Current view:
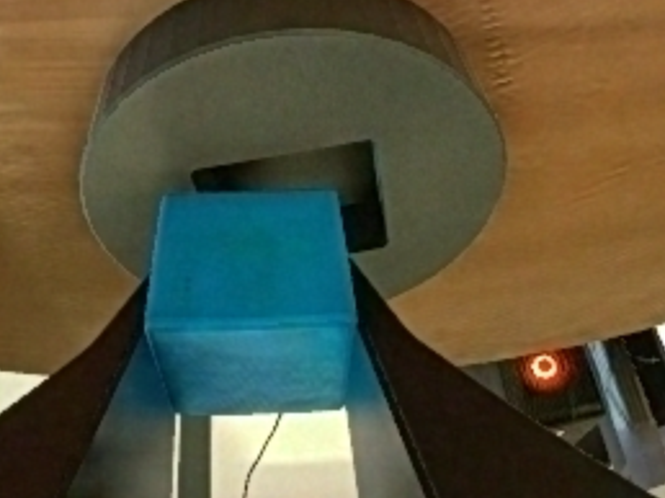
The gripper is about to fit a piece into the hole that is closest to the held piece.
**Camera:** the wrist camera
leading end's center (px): x=252, y=244
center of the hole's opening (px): x=296, y=213
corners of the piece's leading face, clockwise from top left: x=161, y=189, x=337, y=183, x=331, y=288, x=181, y=293
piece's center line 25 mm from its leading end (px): x=254, y=358
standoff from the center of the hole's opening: 9 mm
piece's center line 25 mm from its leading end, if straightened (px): x=255, y=365
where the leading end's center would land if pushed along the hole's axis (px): x=251, y=207
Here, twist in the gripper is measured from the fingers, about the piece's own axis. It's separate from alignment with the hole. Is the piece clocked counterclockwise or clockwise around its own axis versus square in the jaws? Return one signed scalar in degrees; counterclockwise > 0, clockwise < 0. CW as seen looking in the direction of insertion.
-1
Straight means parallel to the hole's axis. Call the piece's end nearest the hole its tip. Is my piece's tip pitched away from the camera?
Yes.
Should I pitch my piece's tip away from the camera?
No.
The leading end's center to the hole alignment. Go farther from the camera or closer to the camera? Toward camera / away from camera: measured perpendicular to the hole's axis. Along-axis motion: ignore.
farther
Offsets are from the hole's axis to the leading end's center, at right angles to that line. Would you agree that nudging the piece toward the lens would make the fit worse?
Yes
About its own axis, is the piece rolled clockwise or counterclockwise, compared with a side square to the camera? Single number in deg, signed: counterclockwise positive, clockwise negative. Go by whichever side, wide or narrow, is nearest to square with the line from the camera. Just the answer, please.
2
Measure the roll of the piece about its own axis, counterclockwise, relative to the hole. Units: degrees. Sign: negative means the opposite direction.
-10
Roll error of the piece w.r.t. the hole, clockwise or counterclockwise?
clockwise
